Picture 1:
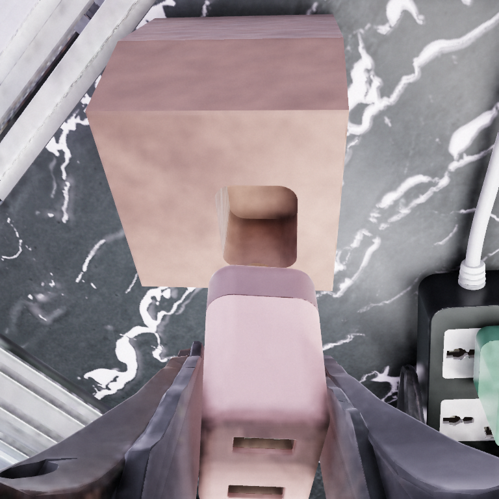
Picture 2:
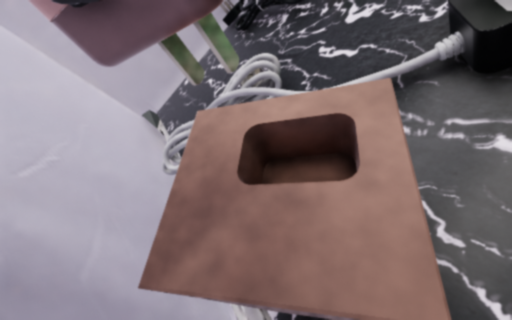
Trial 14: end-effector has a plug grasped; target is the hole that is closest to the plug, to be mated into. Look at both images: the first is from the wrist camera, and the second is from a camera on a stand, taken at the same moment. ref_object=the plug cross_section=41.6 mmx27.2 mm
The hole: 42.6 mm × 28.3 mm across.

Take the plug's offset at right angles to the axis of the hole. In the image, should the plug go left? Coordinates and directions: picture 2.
No

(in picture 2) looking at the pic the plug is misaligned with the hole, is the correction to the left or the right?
to the right

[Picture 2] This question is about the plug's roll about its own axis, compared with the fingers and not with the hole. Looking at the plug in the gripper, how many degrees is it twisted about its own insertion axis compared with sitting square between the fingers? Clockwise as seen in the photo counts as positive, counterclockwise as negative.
8°

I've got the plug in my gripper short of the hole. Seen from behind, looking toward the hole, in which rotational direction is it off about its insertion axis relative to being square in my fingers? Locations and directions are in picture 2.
Clockwise

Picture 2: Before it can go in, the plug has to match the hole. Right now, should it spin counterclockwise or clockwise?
counterclockwise

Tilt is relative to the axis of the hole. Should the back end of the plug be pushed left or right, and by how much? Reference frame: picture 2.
Right, 7°

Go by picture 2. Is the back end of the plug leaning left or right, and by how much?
Left, 7°

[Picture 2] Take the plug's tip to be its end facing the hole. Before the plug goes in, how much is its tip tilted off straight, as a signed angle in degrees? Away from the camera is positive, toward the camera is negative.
-9°

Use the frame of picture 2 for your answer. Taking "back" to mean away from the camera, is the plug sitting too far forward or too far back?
too far back

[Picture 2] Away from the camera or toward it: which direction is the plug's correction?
Toward the camera.

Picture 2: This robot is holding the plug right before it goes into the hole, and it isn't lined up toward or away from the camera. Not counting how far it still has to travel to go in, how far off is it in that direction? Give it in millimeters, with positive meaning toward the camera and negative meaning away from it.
-8.0 mm
